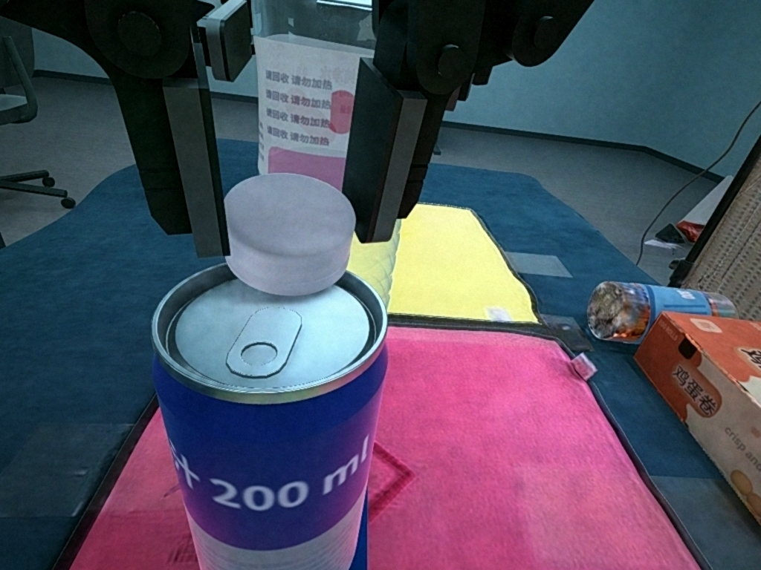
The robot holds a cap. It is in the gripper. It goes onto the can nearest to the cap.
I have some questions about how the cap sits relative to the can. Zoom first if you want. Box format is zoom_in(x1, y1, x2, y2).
zoom_in(50, 140, 430, 520)
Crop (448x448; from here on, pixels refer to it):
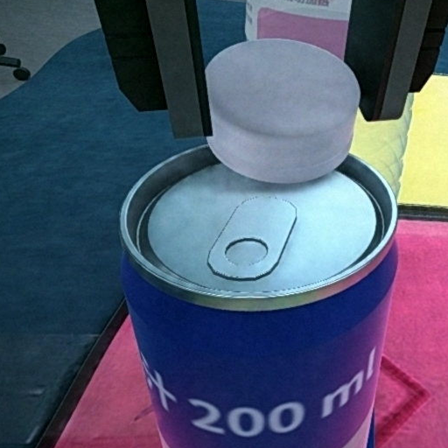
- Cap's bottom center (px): [281, 131]
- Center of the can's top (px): [268, 208]
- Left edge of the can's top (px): [147, 211]
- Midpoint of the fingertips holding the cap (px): [287, 78]
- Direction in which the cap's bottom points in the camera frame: [-0.21, 0.69, 0.70]
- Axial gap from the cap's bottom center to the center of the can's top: 6 mm
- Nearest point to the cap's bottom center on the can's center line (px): [268, 184]
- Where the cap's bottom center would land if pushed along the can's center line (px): [281, 152]
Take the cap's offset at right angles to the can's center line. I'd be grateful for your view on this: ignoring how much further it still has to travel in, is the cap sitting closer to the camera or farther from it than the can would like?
farther
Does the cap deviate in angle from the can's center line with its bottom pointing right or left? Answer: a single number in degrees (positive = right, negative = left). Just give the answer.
-2
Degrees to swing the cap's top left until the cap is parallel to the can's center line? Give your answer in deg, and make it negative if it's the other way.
2
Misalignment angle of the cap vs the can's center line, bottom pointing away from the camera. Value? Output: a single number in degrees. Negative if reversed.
14
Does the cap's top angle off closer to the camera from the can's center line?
Yes
